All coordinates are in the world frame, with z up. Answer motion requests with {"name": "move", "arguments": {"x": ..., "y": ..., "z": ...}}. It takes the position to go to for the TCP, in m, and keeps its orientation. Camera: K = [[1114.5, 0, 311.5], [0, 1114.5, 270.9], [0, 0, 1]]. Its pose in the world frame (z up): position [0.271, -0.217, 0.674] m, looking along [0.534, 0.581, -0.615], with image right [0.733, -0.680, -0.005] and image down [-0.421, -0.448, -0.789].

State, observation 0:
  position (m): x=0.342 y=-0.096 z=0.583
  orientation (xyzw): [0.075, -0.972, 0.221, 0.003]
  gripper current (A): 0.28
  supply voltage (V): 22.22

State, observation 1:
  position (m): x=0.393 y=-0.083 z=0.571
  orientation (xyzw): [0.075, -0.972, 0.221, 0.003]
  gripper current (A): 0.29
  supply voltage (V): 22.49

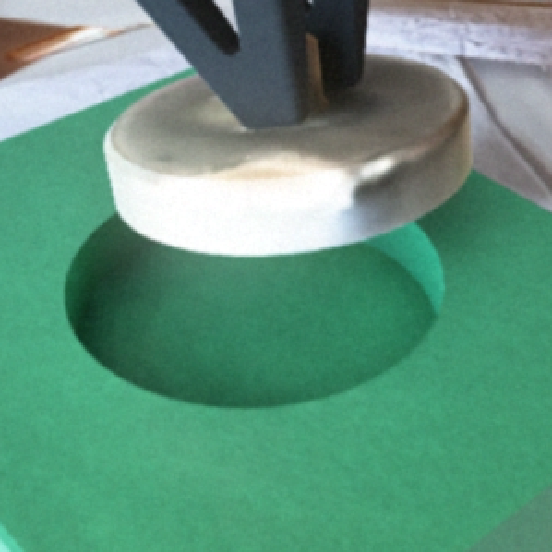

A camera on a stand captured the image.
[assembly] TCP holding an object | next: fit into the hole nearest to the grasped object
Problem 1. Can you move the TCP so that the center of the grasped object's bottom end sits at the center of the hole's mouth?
{"name": "move", "arguments": {"x": 0.375, "y": -0.091, "z": 0.561}}
